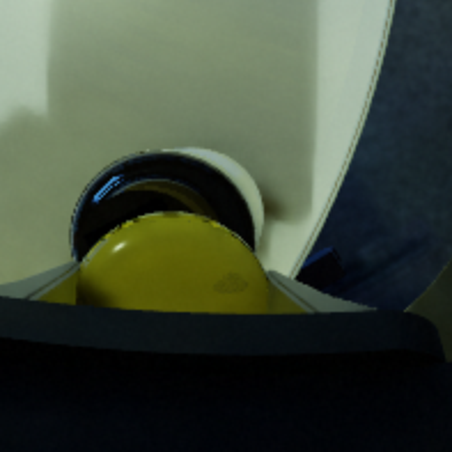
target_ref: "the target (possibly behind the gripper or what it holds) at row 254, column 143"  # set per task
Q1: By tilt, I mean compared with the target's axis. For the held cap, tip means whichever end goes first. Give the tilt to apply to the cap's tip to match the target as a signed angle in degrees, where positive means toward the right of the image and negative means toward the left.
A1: +8°
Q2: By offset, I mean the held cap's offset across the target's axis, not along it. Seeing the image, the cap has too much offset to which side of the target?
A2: The right
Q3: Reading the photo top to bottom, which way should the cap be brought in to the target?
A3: Toward the top
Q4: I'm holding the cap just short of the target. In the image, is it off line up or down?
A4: down
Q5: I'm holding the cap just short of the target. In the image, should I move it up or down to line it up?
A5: up
